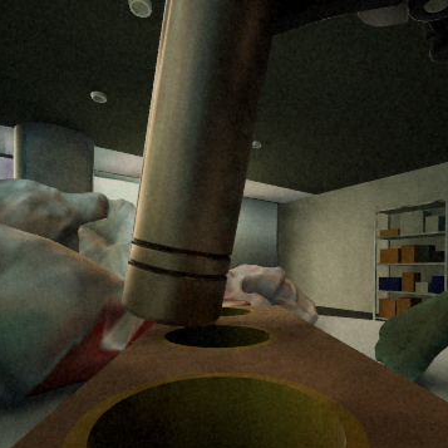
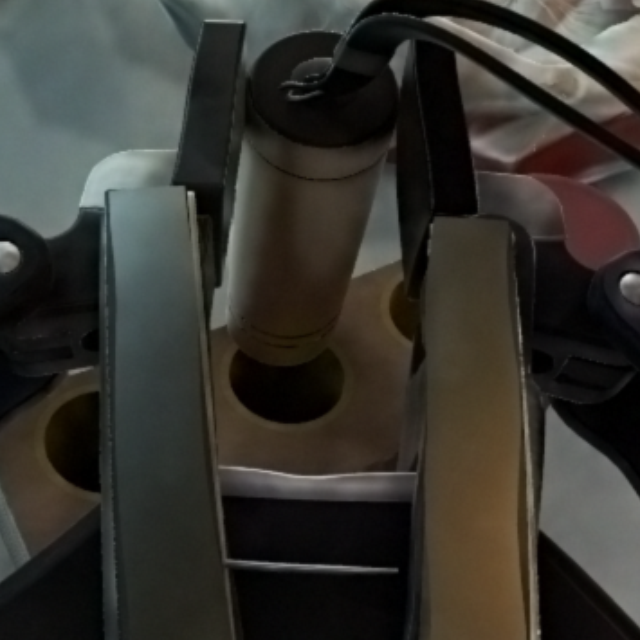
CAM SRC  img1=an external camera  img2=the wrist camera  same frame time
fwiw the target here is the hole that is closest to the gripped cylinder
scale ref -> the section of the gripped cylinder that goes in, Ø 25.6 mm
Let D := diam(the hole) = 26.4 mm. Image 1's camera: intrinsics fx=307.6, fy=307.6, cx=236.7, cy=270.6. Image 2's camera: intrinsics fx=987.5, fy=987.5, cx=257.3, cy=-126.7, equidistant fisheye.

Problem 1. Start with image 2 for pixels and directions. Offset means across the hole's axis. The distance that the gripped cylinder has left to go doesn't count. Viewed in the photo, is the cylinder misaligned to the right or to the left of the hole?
Left
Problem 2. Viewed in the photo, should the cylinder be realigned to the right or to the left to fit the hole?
Right
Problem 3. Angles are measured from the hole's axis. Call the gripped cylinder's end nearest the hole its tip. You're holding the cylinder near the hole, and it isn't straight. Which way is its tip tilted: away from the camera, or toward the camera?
away
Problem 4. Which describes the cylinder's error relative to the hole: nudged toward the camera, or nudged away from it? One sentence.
It's nudged away from the camera.
